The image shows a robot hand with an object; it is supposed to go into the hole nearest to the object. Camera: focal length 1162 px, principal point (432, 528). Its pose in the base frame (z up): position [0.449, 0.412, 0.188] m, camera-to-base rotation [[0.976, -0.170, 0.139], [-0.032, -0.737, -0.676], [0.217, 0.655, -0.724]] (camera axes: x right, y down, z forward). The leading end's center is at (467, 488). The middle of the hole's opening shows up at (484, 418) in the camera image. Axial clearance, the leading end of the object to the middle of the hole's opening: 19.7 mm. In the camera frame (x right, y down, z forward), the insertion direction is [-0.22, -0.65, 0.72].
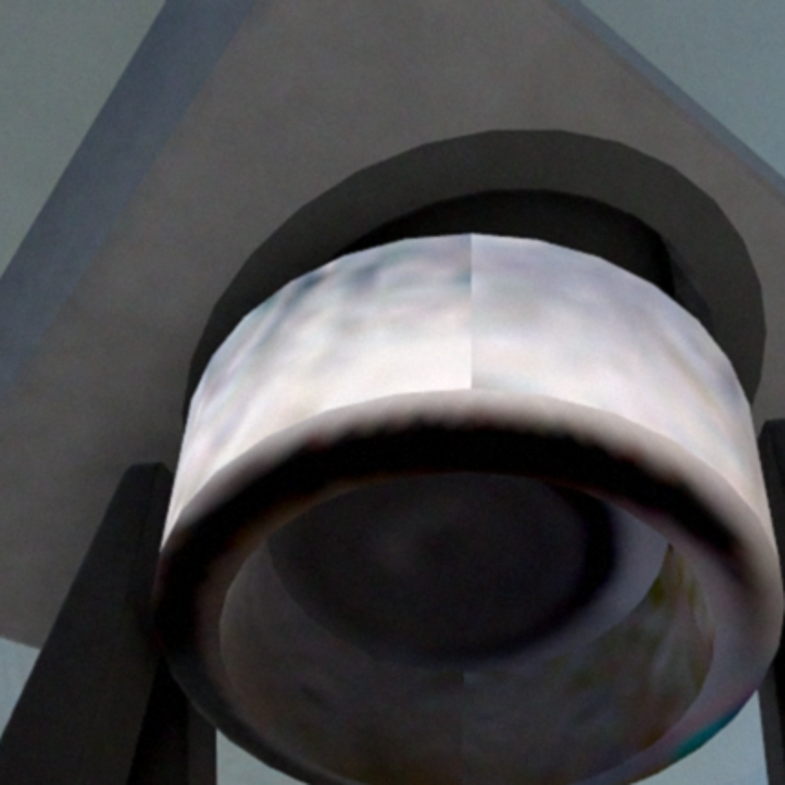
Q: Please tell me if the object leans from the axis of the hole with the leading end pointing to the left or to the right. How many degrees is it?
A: Right, 14°
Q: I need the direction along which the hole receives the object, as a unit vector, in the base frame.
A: [0.00, 0.00, -1.00]
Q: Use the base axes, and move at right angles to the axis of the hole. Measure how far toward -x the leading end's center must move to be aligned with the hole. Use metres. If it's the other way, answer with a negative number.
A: -0.0068
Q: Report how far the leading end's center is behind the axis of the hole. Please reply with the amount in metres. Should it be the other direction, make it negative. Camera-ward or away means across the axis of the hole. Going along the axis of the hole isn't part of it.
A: -0.0088
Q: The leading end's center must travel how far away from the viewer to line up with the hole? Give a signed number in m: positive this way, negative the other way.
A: +0.0088
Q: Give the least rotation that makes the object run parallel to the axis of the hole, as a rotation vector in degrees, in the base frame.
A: [-1, 14, 0]
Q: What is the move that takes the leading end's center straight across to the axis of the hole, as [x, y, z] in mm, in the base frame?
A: [6.8, -7.1, 0.0]
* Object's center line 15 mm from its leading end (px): (466, 599)
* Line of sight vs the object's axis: 41°
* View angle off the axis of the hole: 39°
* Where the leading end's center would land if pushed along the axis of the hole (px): (424, 376)
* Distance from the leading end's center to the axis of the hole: 0.0099 m
